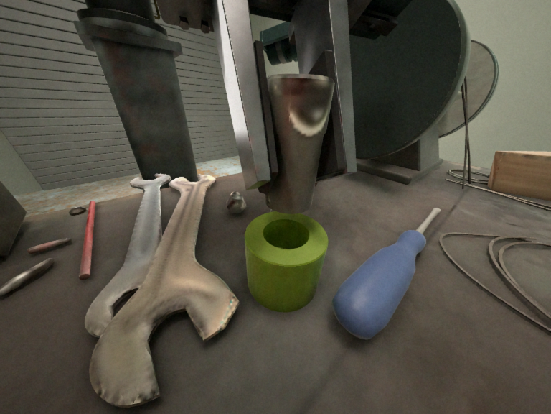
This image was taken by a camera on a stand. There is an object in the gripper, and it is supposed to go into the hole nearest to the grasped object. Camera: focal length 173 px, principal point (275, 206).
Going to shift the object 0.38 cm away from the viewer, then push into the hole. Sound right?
Not yet. That move goes the wrong way. Shift the object 0.38 cm toward the viewer. Then slide it straight in.
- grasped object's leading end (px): (288, 201)
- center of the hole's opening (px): (286, 232)
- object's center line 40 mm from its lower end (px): (297, 93)
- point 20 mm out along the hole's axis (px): (289, 193)
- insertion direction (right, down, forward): [-0.04, 0.86, 0.51]
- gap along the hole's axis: 1.45 cm
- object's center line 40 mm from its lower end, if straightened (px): (297, 93)
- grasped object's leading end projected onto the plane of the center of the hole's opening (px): (286, 227)
